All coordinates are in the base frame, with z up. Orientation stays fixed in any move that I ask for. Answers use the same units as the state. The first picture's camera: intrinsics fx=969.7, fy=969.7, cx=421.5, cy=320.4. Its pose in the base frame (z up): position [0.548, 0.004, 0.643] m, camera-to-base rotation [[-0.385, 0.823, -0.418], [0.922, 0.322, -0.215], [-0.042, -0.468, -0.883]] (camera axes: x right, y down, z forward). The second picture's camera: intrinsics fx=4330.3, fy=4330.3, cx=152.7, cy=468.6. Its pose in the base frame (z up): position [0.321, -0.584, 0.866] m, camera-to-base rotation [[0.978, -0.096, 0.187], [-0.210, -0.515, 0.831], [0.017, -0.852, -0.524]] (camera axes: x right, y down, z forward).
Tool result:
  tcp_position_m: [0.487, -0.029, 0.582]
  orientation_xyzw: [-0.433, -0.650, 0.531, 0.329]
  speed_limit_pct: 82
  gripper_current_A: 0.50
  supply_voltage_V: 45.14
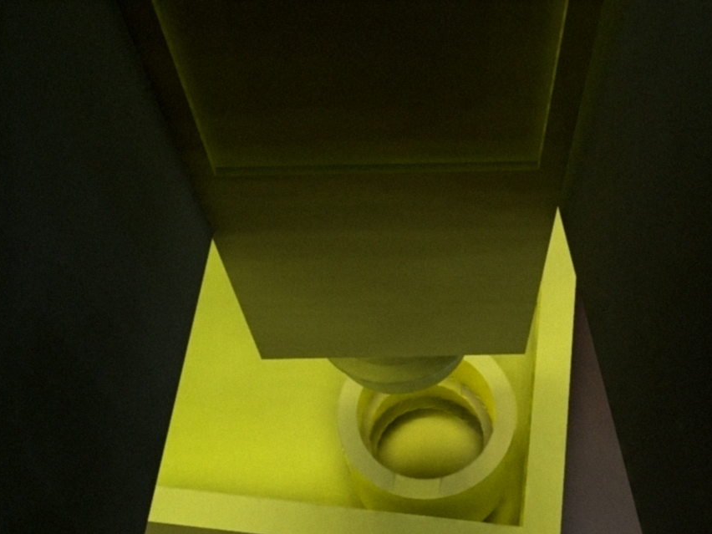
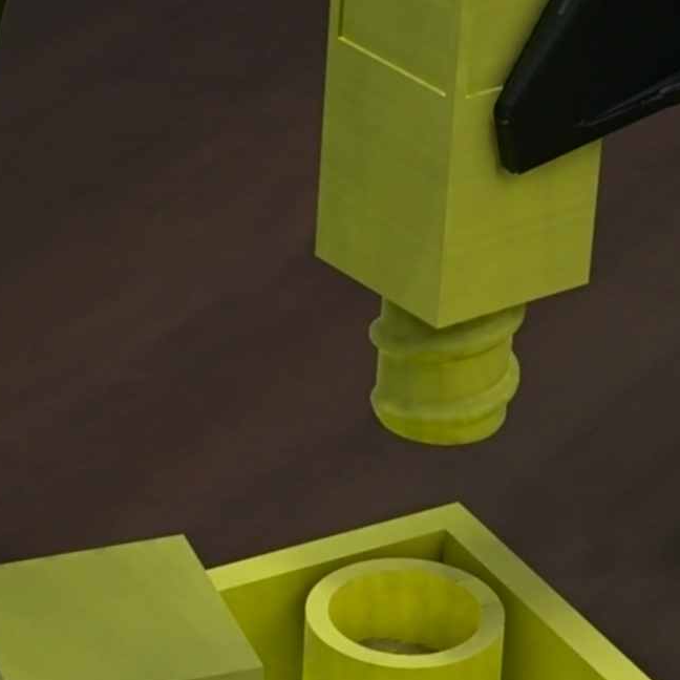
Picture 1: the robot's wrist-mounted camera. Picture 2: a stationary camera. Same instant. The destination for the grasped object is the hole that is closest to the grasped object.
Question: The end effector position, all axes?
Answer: [0.487, -0.029, 0.582]
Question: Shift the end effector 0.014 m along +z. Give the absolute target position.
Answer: [0.487, -0.029, 0.596]
